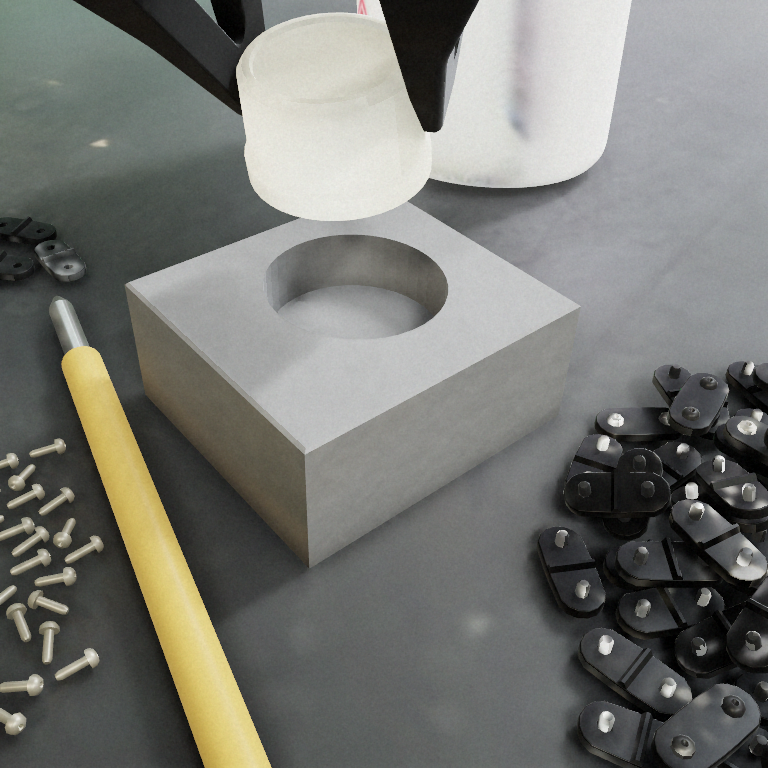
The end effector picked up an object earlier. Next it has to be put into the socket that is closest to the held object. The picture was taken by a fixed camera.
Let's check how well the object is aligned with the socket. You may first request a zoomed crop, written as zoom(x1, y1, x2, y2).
zoom(80, 0, 510, 430)
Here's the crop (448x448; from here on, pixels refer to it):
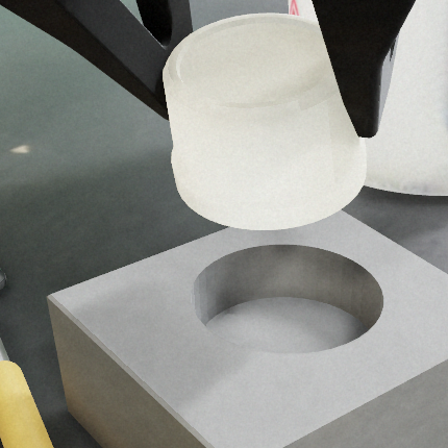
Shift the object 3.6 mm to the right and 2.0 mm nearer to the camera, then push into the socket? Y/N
No. Tilt the object's back end 6° to the right and 9° further from the camera, pivoting on its leading end. Then make that move, and slide it straight in.
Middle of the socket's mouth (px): (287, 294)
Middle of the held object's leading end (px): (270, 172)
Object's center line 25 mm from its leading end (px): (256, 61)
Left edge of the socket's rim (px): (189, 294)
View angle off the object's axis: 55°
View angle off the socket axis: 56°
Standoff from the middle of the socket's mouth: 29.1 mm
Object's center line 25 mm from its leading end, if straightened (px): (270, 52)
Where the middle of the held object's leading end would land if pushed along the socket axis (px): (271, 289)
